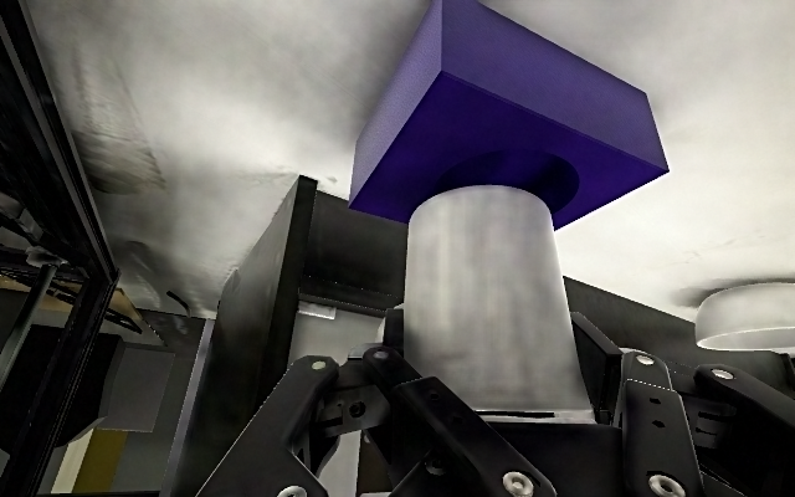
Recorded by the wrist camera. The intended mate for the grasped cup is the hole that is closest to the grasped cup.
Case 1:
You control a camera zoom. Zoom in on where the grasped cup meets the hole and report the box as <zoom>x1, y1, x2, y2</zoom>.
<zoom>290, 80, 660, 450</zoom>
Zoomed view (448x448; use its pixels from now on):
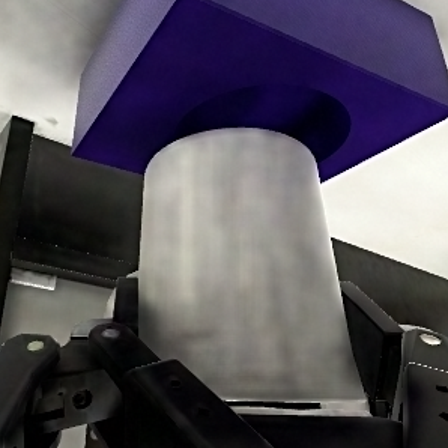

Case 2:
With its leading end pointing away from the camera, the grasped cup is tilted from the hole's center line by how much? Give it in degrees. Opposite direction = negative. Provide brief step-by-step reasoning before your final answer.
If it were straight, the grasped cup would be seen about 61° from end-on
It's seen about 63° from end-on
Its rear end leans 63 - 61 = 2° further from the camera, so its leading end points nearer to the camera
Answer: -2

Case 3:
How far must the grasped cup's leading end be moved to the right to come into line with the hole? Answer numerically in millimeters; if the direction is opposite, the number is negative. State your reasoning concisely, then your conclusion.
Leading end at (226, 166), hole at (257, 140)
Gap along the axis ≈ 10.8 mm
Pushed straight in, it lands at (225, 142)
Its miss has a component of 32.1 px to the left
Scale that way ≈ 2.64 px/mm
Offset = 32.1 / 2.64 = 12.2 mm
Answer: 12.2

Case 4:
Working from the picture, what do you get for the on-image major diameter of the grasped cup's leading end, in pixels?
160

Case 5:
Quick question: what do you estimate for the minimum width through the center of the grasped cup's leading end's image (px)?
72

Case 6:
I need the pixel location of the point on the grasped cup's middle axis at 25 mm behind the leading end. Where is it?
(230, 227)

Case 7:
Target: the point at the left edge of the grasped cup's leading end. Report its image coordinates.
(150, 173)

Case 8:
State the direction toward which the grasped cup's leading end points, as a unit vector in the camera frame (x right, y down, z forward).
[0.03, -0.92, 0.38]

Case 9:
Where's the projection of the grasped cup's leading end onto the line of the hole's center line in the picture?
(259, 164)

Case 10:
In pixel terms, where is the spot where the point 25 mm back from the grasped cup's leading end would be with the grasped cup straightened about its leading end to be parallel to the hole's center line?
(229, 226)
